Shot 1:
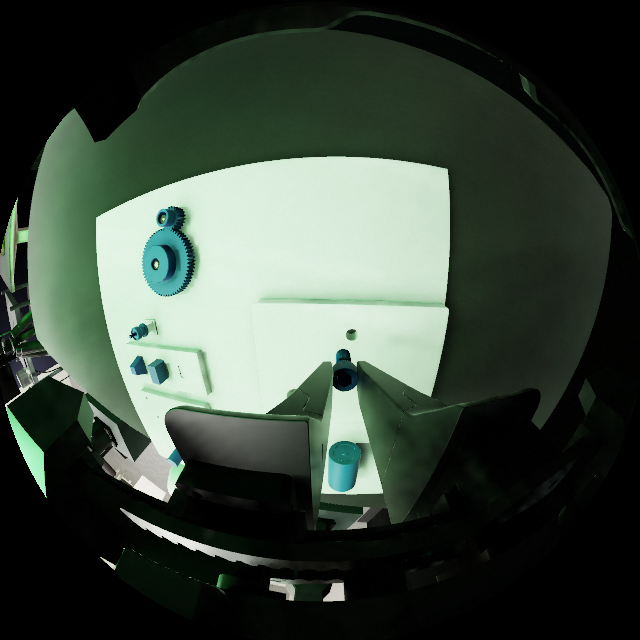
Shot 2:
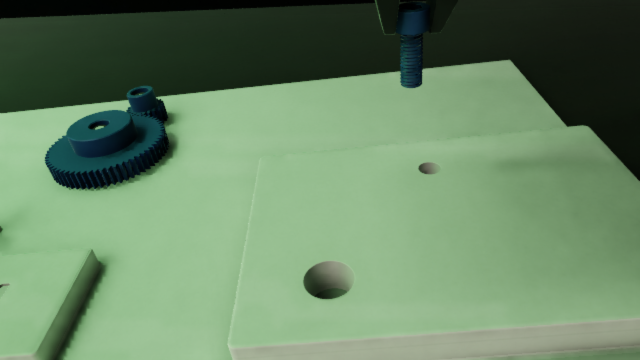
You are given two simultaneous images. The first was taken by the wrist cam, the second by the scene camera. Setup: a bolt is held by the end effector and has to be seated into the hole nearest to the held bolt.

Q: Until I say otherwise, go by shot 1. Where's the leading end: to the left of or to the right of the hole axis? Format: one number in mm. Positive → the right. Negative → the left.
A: -6.9
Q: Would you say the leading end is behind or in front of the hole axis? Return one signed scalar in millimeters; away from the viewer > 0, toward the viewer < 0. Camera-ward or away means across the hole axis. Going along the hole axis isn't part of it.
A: -3.2
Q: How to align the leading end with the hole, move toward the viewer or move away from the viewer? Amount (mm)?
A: 3.2 mm away
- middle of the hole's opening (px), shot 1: [352, 334]
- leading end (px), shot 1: [343, 354]
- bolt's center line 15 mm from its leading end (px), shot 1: [343, 367]
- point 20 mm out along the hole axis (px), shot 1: [353, 345]
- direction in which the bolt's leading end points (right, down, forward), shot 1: [0.07, -0.28, 0.96]
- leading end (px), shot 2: [411, 83]
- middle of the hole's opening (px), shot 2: [429, 167]
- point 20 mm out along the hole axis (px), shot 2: [430, 126]
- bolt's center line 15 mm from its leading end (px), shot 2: [411, 45]
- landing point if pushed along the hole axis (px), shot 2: [411, 166]
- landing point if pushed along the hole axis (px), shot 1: [342, 331]
